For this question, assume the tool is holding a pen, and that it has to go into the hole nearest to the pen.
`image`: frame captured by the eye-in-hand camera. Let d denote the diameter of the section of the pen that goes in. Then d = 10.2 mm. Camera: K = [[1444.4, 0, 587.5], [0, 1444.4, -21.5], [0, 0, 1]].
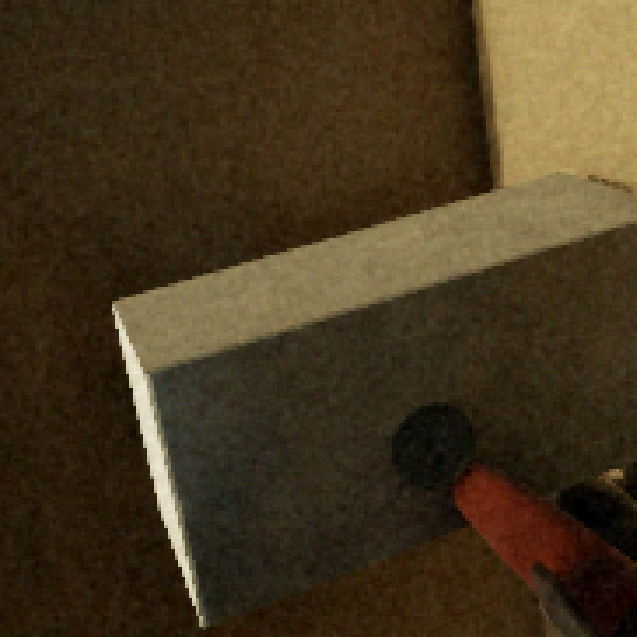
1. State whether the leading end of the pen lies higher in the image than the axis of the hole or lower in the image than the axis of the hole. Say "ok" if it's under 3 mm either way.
lower

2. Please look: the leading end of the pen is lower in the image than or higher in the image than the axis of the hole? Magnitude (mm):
lower, 6.3 mm

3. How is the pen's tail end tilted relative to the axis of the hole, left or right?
right

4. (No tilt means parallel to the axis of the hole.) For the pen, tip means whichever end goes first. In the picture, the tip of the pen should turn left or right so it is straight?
right
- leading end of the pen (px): (476, 488)
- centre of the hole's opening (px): (433, 447)
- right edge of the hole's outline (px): (475, 441)
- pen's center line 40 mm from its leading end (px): (596, 588)
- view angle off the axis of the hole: 24°
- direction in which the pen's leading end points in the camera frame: [-0.44, 0.00, 0.90]
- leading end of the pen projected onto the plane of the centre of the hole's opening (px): (472, 484)
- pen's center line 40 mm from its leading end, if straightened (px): (580, 589)
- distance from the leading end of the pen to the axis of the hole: 8.8 mm
